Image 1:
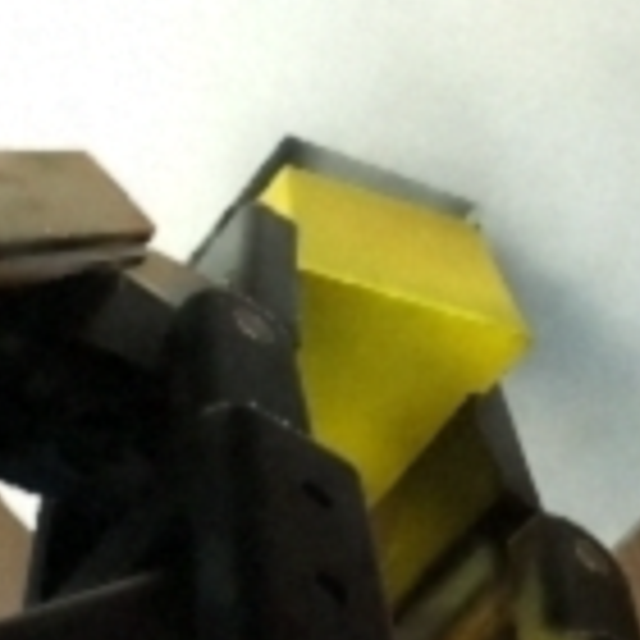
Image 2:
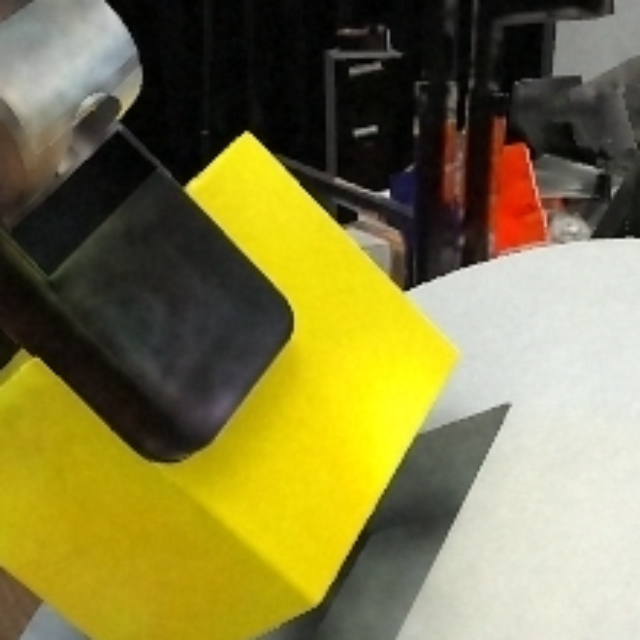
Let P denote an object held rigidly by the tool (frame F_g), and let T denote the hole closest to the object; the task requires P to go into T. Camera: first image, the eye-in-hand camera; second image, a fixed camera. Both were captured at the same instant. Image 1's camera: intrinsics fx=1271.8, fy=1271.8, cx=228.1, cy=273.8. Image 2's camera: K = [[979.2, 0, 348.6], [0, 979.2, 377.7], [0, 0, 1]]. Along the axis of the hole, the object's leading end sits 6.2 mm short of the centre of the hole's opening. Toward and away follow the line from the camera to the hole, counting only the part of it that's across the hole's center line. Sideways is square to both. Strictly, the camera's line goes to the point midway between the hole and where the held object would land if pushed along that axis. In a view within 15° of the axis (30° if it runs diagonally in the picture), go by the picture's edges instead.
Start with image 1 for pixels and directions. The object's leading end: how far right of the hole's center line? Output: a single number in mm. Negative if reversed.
+1.1
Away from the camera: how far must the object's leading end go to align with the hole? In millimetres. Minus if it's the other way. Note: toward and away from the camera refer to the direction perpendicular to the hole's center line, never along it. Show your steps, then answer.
Image 1: leading end at [295, 299], hole at [298, 277]
Image 2: leading end at [313, 516], hole at [344, 555]
Let g be the gap along the axis, d the offset away from image 1's camera, and s the offset to the right in image 1
s ≈ 1.1 mm
In image 1 it looks 3.0 mm out along the axis: 0.28 g + 0.96 d - 0.01 s = 3.0
In image 2 it looks 6.1 mm out along the axis: 0.83 g + 0.39 d + 0.4 s = 6.1
Solving: g = 6.2 mm, d = 1.3 mm
Final answer: -1.3
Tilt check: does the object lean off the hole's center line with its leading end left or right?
Left
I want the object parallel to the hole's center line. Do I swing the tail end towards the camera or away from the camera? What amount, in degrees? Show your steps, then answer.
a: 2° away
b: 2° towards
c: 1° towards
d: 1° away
Leading end at [295, 299]
20 mm back along its center line: [298, 359]
If it were straight, that would be at [273, 340]
The difference has a component of 5.7 px away from the camera
At about 7.38 px/mm, that's 5.7 / 7.38 = 0.8 mm
Its tail end leans asin(0.8 / 20) = 2° that way, so its leading end points towards the camera
Final answer: b
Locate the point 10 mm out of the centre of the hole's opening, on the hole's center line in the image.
[288, 294]
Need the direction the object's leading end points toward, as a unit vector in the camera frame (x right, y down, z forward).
[0.03, -0.37, 0.93]
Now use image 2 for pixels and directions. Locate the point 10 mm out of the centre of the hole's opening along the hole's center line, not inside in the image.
[299, 501]
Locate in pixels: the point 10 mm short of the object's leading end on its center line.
[255, 461]
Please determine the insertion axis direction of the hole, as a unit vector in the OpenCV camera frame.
[0.53, 0.72, 0.44]
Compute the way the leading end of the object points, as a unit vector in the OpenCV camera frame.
[0.67, 0.68, 0.29]
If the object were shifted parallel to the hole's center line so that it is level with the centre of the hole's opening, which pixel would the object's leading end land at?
[340, 548]
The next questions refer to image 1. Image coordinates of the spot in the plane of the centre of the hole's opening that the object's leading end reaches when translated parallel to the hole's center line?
[301, 288]
